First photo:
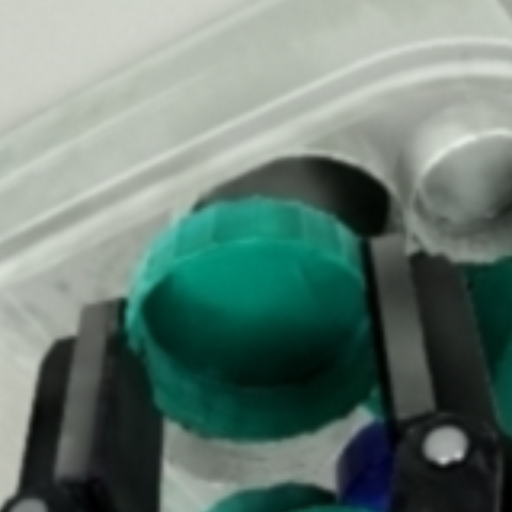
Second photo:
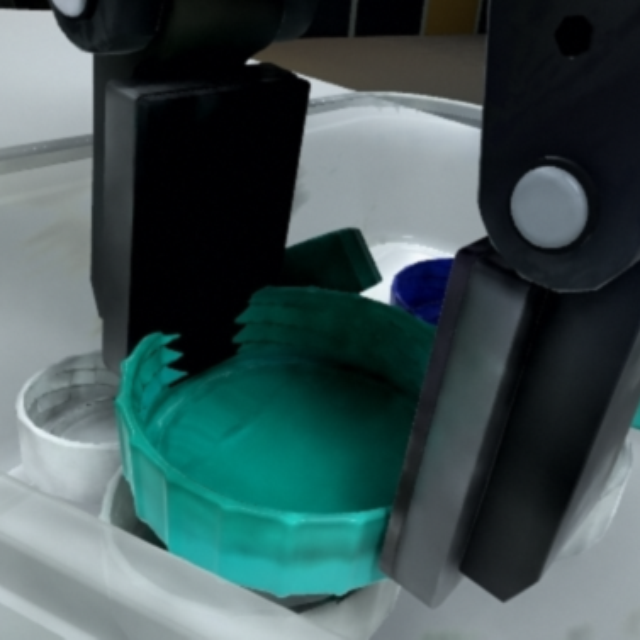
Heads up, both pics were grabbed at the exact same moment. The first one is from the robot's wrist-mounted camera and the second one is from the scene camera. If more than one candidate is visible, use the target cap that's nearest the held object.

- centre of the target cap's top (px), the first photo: (294, 253)
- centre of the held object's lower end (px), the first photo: (257, 298)
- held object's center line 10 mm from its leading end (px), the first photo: (258, 341)
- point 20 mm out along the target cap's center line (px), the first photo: (313, 335)
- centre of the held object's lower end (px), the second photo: (305, 458)
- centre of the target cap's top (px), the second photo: (269, 491)
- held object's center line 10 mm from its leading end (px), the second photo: (316, 393)
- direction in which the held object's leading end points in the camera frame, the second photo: [-0.22, 0.85, 0.47]
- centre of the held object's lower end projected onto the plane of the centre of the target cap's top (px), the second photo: (298, 525)
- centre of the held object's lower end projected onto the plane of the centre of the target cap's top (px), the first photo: (250, 256)
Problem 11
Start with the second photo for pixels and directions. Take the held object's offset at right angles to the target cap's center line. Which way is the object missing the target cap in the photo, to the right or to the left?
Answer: It's missing it to the right.
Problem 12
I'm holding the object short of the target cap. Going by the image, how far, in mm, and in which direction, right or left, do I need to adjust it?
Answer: 4 mm, left
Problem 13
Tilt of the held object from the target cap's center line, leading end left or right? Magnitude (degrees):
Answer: left, 3°
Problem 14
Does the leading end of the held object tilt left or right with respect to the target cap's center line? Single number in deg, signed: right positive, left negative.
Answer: -3
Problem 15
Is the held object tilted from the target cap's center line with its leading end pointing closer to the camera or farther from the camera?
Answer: farther
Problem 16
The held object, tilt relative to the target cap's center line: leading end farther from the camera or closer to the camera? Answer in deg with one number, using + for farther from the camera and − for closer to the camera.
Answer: 6
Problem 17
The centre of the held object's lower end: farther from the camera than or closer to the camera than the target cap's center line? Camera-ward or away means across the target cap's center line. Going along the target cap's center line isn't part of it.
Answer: closer
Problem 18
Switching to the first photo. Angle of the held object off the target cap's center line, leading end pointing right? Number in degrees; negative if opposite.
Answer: 6
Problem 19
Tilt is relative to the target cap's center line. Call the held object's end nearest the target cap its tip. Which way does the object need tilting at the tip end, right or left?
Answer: Left
